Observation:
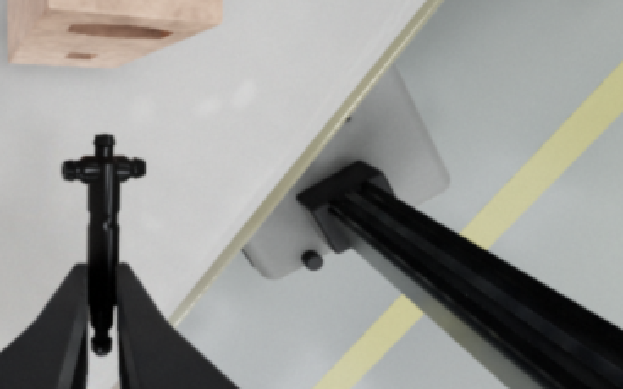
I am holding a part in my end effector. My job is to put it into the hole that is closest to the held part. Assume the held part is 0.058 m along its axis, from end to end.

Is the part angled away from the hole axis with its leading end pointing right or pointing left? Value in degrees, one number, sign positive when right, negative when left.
1

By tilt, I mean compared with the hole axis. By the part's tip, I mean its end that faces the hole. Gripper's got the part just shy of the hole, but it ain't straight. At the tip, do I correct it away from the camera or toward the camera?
Away

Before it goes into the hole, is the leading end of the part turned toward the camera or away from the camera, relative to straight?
toward

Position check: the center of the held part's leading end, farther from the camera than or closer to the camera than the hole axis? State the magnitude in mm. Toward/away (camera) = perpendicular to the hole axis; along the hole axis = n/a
Closer, 1 mm

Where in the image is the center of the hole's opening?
(120, 31)

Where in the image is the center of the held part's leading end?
(104, 134)

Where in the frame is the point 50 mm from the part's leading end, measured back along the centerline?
(101, 323)

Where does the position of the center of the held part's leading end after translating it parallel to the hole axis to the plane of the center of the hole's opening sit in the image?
(104, 31)
